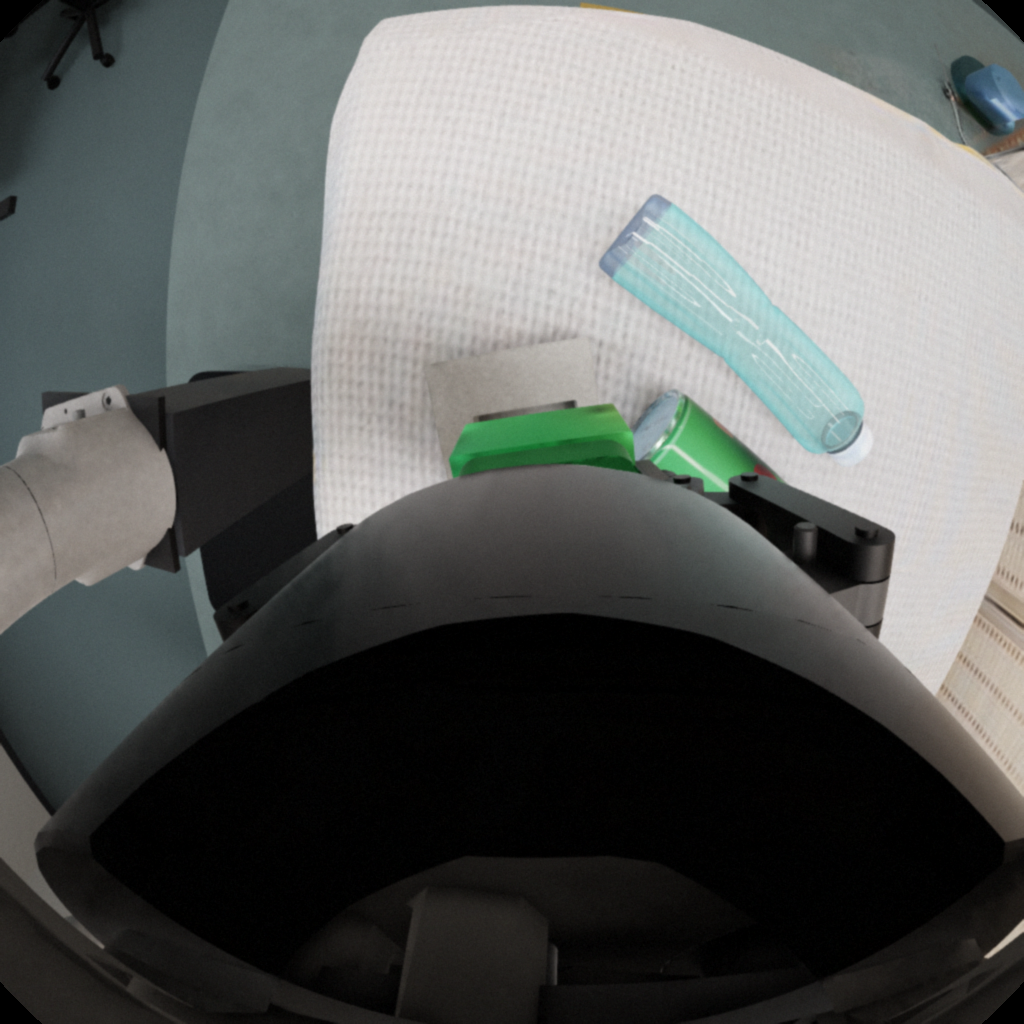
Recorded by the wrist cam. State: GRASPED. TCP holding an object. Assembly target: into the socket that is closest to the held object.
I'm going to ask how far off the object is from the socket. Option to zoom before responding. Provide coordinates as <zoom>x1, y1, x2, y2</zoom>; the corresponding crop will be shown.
<zoom>390, 320, 680, 610</zoom>
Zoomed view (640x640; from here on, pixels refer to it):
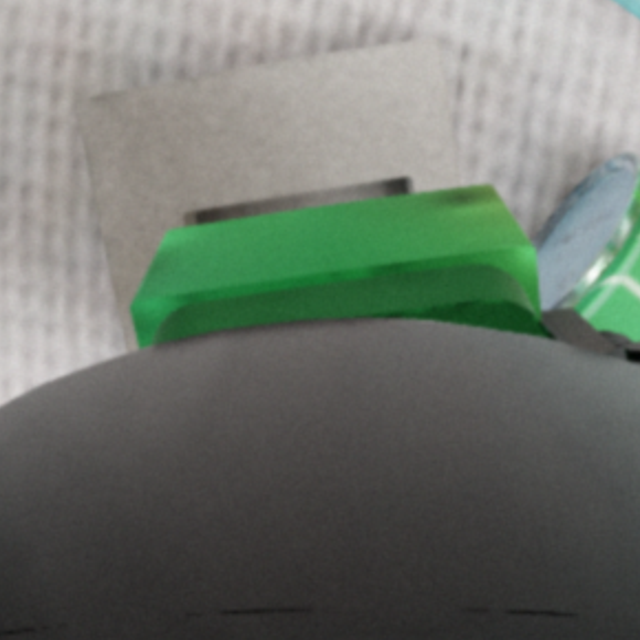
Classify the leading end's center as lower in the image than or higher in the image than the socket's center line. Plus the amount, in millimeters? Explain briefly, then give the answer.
Leading end at [351, 358], socket at [315, 305]
Gap along the axis ≈ 88.3 mm
Pushed straight in, it lands at [342, 268]
Its miss has a component of 37.5 px up in the image
Scale that way ≈ 3.53 px/mm
Offset = 37.5 / 3.53 = 10.6 mm
Answer: higher, 10.6 mm
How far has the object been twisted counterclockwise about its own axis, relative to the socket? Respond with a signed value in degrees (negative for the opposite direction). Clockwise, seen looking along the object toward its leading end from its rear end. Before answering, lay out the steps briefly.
Across its leading end, its midline runs from [195, 379] to [508, 337]
Matched to the socket, that would run from [195, 381] to [508, 335]
So it's rolled about 1° clockwise
Answer: -1
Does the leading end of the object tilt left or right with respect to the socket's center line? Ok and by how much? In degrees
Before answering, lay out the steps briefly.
Leading end at [351, 358]
10 mm back along its center line: [352, 379]
If it were straight, that would be at [352, 373]
The difference has a component of 0.2 px right
At about 5.37 px/mm, that's 0.2 / 5.37 = 0.0 mm
Its rear end leans asin(0.0 / 10) = 0° that way
Answer: 0°
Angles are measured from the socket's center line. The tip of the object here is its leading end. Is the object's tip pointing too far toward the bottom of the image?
No
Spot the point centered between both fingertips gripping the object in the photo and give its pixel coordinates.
[351, 397]
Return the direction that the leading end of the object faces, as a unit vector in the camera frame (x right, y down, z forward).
[0.04, -0.44, 0.90]
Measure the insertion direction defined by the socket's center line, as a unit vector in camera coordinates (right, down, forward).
[0.05, -0.34, 0.94]
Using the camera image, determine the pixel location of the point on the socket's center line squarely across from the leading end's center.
[313, 409]
